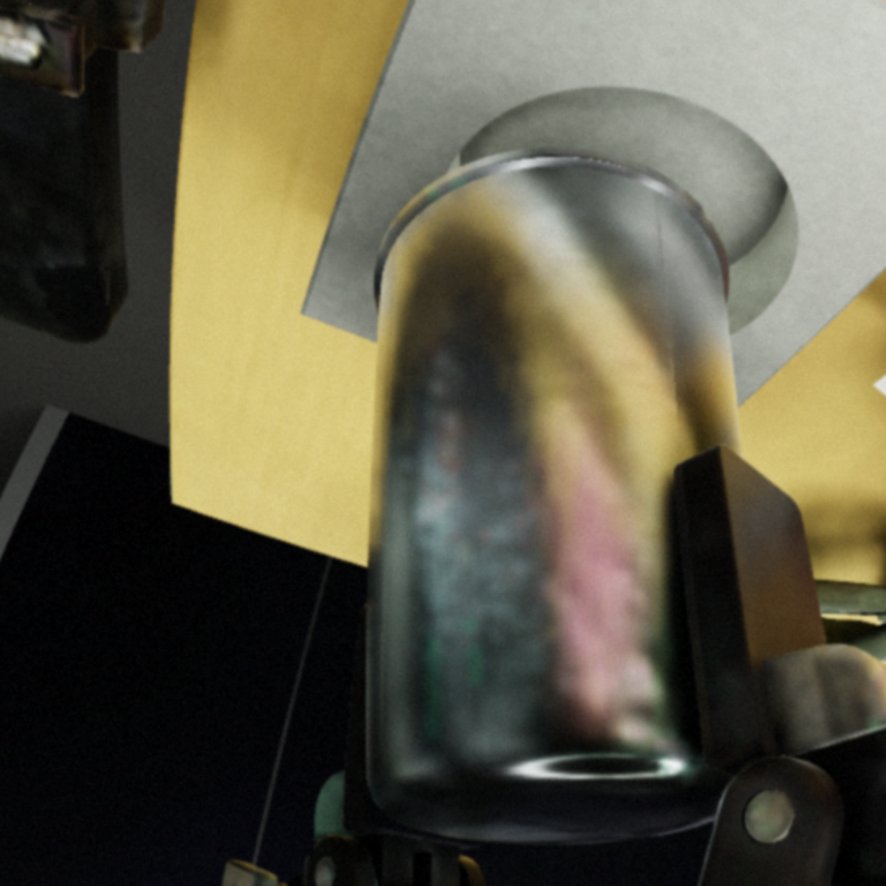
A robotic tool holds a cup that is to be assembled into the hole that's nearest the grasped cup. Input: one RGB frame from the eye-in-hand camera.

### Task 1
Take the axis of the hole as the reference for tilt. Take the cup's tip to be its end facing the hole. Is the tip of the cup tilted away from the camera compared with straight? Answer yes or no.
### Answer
yes

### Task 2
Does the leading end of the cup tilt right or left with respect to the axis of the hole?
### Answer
left

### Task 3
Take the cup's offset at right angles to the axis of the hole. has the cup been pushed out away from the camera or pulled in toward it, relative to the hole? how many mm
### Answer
pushed out away from the camera, 1.6 mm

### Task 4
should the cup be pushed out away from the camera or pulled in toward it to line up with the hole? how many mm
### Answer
pulled in toward the camera, 1.6 mm
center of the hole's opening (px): (616, 242)
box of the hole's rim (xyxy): [439, 86, 797, 359]
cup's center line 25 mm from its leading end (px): (555, 401)
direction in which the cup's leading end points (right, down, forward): [-0.03, -0.76, 0.65]
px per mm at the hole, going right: 5.2
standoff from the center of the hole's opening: 14.6 mm
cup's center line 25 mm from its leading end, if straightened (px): (533, 402)
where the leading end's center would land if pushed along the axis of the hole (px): (561, 240)
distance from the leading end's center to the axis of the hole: 10.7 mm
